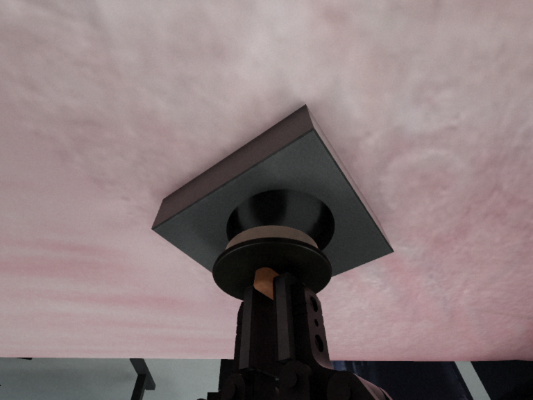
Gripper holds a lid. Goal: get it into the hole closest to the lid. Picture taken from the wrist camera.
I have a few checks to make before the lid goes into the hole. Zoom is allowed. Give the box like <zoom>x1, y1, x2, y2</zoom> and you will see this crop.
<zoom>120, 120, 390, 390</zoom>
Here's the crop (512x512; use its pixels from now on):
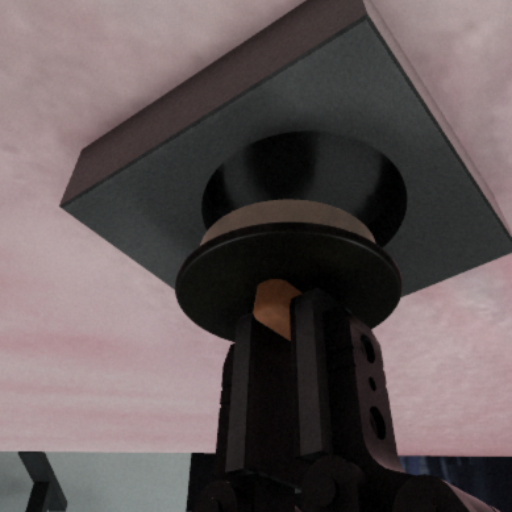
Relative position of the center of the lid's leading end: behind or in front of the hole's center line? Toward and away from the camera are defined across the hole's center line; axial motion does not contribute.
behind
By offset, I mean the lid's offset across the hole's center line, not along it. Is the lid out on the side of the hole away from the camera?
Yes
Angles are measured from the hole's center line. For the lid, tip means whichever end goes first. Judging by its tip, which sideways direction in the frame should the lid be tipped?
Left
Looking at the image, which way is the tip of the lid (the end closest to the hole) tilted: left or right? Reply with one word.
right
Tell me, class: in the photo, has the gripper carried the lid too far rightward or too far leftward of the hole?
It has carried it too far leftward.
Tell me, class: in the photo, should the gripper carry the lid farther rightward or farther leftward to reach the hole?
It should carry it farther rightward.
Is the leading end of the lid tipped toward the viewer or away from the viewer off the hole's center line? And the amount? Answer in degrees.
5.0° toward
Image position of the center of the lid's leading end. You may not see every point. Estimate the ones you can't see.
(287, 255)
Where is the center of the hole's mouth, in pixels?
(304, 212)
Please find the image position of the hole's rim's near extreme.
(300, 131)
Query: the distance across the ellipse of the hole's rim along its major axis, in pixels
206
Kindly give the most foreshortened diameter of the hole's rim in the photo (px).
145
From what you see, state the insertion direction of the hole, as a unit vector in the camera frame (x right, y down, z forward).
[-0.02, -0.63, 0.77]
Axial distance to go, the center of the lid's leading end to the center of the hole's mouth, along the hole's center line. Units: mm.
14.6 mm
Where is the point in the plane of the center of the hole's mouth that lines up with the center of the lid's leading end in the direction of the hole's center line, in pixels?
(286, 217)
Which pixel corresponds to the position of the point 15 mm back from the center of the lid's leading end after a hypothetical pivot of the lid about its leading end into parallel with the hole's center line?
(290, 300)
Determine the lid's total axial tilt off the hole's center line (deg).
5.3
